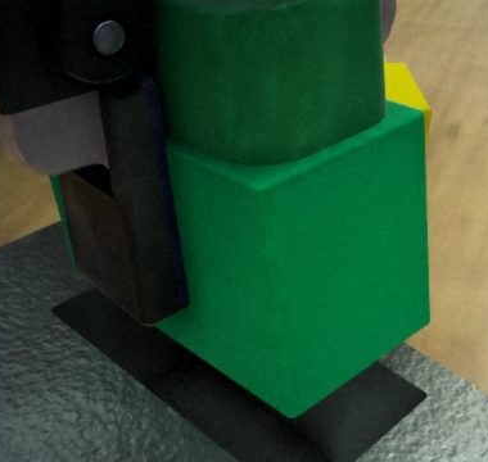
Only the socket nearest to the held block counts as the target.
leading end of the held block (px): (242, 295)
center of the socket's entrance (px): (234, 351)
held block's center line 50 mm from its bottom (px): (196, 19)
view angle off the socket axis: 47°
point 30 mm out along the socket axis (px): (232, 214)
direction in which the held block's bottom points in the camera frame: [0.04, 0.86, 0.50]
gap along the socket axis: 10 mm
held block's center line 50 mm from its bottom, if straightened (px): (241, 29)
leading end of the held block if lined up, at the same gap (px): (233, 311)
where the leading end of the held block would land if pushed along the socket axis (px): (242, 334)
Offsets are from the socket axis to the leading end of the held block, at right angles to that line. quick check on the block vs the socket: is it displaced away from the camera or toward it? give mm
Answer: away from the camera, 4 mm
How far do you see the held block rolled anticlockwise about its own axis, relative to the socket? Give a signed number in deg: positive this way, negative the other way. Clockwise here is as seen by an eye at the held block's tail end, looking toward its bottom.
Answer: -4
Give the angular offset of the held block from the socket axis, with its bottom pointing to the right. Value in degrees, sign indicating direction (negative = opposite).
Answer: 7
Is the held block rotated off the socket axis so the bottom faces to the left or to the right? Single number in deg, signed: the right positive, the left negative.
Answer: 7
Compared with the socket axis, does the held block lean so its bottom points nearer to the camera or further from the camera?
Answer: nearer
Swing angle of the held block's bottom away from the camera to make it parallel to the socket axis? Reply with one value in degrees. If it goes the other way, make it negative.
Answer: 6
